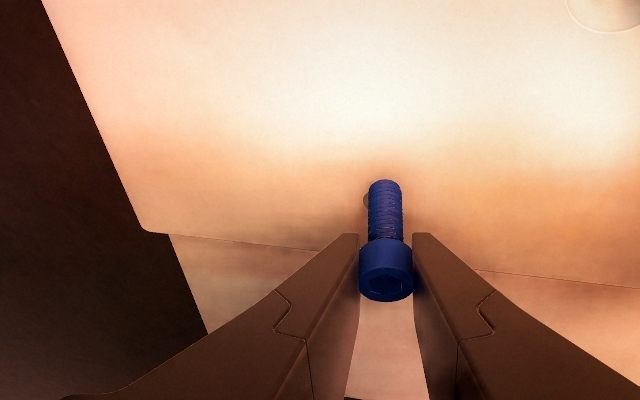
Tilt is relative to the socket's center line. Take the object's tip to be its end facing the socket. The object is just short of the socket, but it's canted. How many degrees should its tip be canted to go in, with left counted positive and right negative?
-10°

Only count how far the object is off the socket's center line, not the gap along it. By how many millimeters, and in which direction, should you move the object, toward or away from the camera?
7 mm away from the camera
